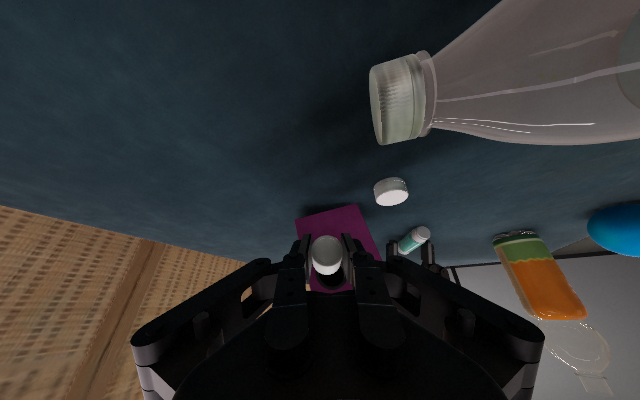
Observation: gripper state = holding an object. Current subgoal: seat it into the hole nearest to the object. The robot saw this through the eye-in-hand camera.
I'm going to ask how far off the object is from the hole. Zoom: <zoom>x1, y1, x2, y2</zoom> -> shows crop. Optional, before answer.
<zoom>280, 210, 380, 310</zoom>
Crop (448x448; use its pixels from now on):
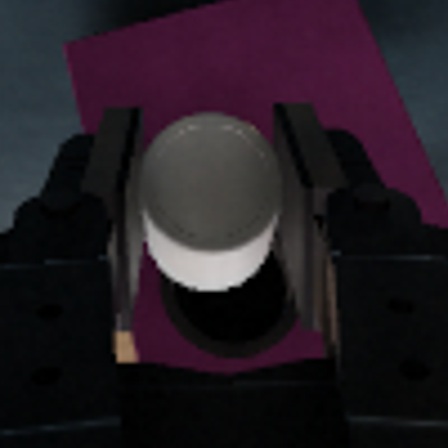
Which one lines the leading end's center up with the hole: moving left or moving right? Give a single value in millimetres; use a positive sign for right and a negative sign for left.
5.1
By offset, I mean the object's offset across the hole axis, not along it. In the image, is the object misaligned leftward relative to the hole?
Yes
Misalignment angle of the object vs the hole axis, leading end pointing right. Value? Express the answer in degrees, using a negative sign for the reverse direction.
-0.6
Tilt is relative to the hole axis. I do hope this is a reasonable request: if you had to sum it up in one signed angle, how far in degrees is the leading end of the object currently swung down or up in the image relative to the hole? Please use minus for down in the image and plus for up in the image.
-4.7°
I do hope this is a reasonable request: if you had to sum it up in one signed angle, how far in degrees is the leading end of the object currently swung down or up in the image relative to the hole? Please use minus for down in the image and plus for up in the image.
-4.7°
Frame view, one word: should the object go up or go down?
down
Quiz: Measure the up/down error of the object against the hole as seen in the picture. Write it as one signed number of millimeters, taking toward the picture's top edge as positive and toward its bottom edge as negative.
+6.2 mm
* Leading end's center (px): (208, 223)
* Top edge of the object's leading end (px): (207, 162)
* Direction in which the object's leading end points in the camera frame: [0.02, 0.57, 0.82]
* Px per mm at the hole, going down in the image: 4.9
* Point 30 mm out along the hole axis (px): (236, 250)
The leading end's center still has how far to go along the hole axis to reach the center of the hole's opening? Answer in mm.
Unclear when looking along the axis: probably 18 to 39 mm. A look from the side would help.
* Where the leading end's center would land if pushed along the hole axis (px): (208, 247)
